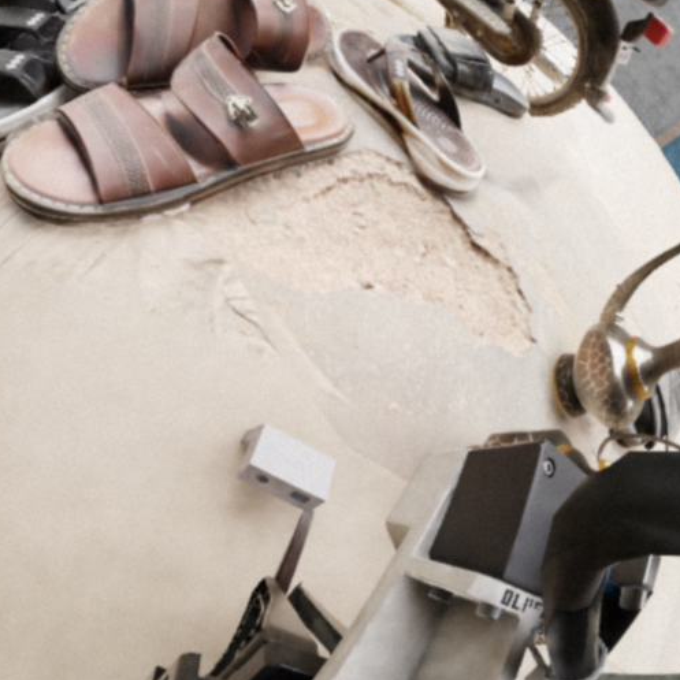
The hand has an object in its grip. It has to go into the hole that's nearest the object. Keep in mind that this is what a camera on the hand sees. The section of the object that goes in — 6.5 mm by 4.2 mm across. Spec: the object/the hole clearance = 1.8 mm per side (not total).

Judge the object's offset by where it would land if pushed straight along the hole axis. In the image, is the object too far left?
No
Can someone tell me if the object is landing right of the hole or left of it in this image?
It's landing right of it.
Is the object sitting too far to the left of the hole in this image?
No
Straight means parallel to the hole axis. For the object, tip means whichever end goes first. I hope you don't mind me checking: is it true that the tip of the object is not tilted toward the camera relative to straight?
No
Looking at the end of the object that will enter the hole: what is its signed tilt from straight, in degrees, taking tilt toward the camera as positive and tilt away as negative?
13°
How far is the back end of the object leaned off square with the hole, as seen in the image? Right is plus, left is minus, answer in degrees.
-5°
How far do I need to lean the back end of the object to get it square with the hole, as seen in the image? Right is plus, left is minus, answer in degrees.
5°
